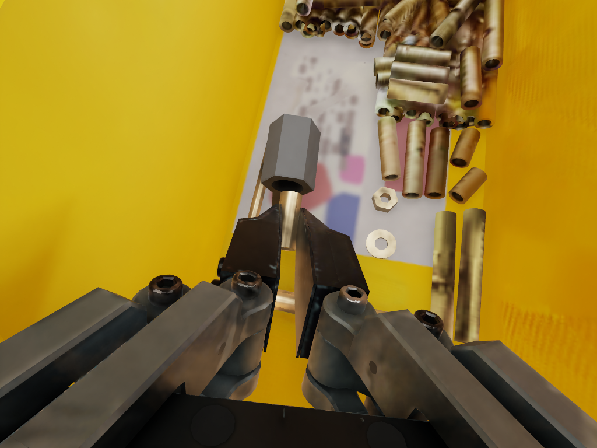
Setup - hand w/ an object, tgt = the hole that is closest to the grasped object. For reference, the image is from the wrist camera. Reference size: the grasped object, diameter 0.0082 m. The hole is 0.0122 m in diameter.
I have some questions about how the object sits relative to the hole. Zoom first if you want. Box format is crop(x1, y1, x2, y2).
crop(240, 160, 350, 270)
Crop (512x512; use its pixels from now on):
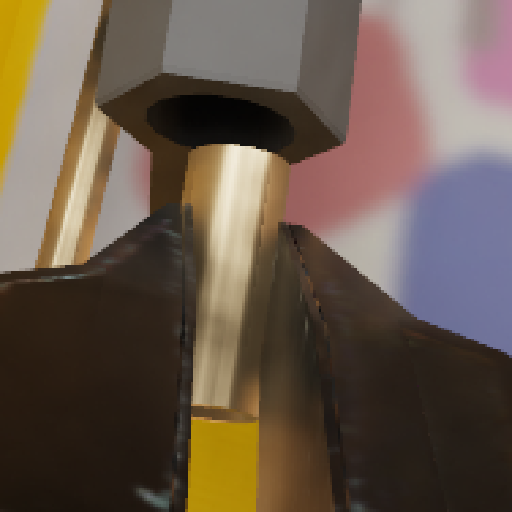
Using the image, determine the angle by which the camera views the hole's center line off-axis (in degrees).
67°
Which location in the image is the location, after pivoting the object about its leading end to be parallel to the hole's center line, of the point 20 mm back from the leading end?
(207, 401)
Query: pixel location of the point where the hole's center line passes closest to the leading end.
(216, 159)
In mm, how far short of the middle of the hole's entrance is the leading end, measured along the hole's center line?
3.0 mm
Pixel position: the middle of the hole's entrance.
(220, 126)
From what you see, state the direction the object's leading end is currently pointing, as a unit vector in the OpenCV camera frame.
[0.12, -0.97, 0.23]
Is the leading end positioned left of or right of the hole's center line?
Right
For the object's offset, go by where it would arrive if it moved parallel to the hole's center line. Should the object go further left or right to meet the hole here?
left
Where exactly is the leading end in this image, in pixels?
(239, 162)
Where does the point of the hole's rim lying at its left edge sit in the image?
(144, 115)
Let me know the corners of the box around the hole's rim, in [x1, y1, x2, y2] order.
[146, 94, 295, 155]
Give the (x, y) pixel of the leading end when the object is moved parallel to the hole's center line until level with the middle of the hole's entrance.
(244, 128)
